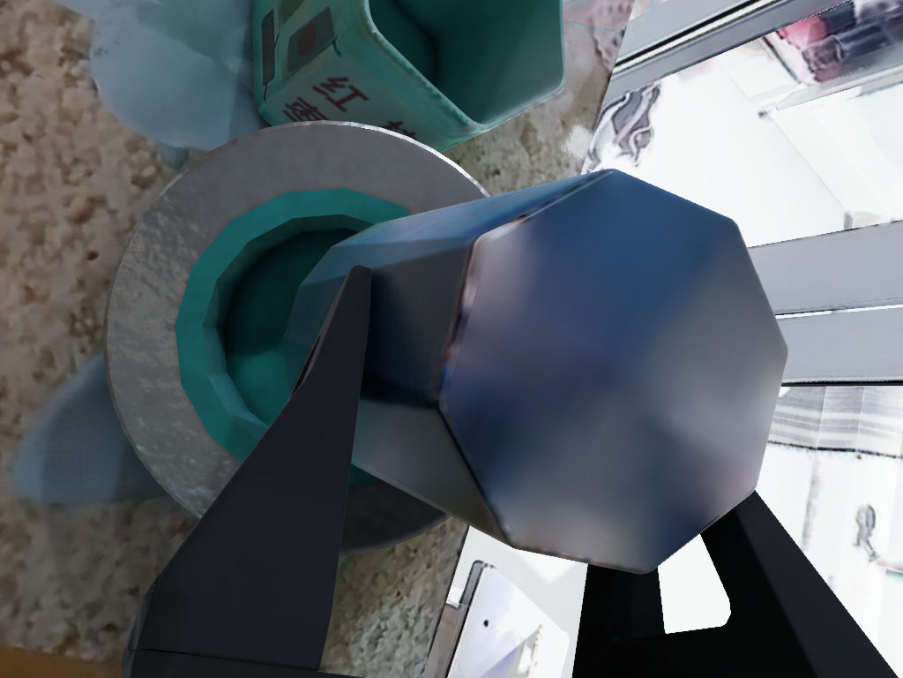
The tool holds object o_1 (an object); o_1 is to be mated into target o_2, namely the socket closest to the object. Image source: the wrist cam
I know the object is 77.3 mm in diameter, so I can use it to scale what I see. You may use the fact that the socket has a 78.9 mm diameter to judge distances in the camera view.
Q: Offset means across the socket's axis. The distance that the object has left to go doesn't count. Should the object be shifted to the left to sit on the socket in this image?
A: Yes
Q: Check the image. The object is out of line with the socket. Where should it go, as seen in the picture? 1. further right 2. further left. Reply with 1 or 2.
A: 2
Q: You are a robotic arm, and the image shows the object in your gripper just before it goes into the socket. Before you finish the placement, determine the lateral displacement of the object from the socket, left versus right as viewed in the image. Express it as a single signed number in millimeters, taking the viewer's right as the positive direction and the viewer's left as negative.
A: +26 mm
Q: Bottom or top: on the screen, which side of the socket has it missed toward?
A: bottom
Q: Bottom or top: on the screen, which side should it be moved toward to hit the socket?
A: top
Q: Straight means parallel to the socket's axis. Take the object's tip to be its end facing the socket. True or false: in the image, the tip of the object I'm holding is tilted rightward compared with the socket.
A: False
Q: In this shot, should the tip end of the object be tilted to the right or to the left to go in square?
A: It should be tilted to the right.
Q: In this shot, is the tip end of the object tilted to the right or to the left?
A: It's tilted to the left.
